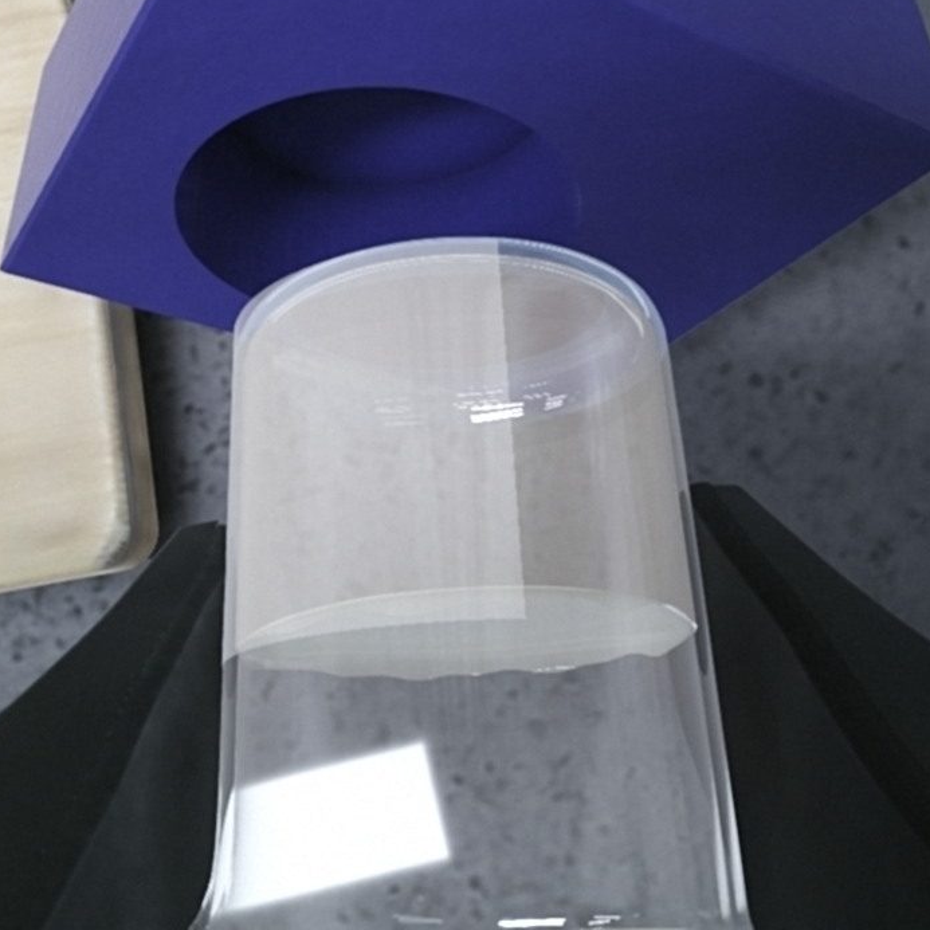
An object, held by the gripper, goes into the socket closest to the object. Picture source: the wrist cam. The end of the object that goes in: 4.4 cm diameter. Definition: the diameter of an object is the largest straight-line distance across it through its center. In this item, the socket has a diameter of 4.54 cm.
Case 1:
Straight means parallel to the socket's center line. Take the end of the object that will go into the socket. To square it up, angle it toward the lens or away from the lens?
Away from the lens
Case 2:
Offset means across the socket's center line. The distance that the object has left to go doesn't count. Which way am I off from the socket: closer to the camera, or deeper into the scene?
Closer to the camera.
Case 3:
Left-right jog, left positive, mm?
7 mm
